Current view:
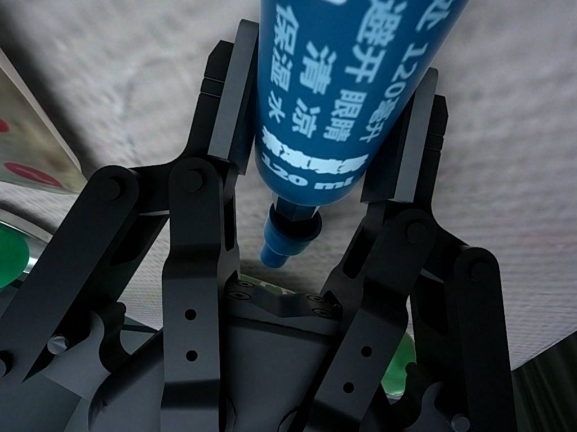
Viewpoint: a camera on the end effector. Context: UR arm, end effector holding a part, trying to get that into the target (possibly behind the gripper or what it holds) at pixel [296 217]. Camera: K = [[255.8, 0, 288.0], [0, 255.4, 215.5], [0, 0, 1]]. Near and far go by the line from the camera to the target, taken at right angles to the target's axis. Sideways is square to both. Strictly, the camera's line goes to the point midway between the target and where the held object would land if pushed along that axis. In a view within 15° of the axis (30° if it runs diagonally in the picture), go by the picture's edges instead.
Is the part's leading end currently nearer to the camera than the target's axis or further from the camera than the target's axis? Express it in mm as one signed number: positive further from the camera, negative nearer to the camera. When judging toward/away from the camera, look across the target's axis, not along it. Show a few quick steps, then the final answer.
Leading end at (296, 200), target at (296, 217)
Gap along the axis ≈ 12.6 mm
Pushed straight in, it lands at (287, 216)
Its miss has a component of 3.8 px nearer to the camera
Scale that way ≈ 1.55 px/mm
Offset = 3.8 / 1.55 = 2.5 mm
Answer: -2.5
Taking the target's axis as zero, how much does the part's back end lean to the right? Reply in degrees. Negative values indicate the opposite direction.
-7
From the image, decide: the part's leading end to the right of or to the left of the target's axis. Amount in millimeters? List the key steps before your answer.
Leading end at (296, 200), target at (296, 217)
Gap along the axis ≈ 12.6 mm
Pushed straight in, it lands at (287, 216)
Its miss has a component of 8.5 px to the left
Scale that way ≈ 2.02 px/mm
Offset = 8.5 / 2.02 = 4.2 mm
Answer: left, 4.2 mm
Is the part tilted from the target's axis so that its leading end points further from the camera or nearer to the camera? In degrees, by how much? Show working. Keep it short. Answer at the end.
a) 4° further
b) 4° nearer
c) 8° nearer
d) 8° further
If it were straight, the part would be seen about 43° from end-on
It's seen about 35° from end-on
Its back end leans 43 - 35 = 8° nearer to the camera, so its leading end points further from the camera
Answer: d
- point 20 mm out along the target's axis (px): (312, 192)
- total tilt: 11°
